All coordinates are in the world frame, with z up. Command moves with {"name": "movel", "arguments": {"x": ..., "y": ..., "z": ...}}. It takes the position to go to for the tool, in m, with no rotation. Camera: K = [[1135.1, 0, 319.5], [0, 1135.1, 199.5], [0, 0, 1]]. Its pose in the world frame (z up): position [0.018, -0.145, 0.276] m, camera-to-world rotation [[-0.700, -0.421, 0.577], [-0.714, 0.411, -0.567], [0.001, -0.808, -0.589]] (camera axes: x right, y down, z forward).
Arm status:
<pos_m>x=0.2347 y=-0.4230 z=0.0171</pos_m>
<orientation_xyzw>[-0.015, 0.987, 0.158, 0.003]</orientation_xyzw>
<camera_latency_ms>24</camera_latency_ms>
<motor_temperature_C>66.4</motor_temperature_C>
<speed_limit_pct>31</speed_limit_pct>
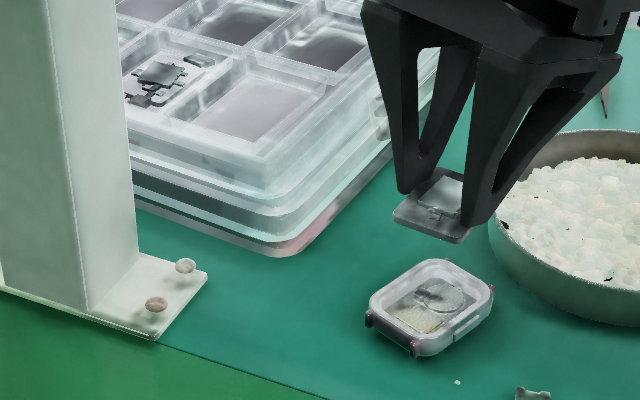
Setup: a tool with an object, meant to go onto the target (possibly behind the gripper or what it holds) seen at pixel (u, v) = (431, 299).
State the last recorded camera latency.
24 ms

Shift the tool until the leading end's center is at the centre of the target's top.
{"name": "movel", "arguments": {"x": 0.2268, "y": -0.4078, "z": -0.0154}}

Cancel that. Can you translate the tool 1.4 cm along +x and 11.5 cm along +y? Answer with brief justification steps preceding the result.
Now at x=0.2347 y=-0.4230 z=0.0171
Move by x=0.0140 y=0.1150 z=0.0000
x: 0.2347 + 0.0140 = 0.2487
y: -0.4230 + 0.1150 = -0.3080
z: 0.0171 + 0.0000 = 0.0171
Answer: {"name": "movel", "arguments": {"x": 0.2487, "y": -0.3080, "z": 0.0171}}
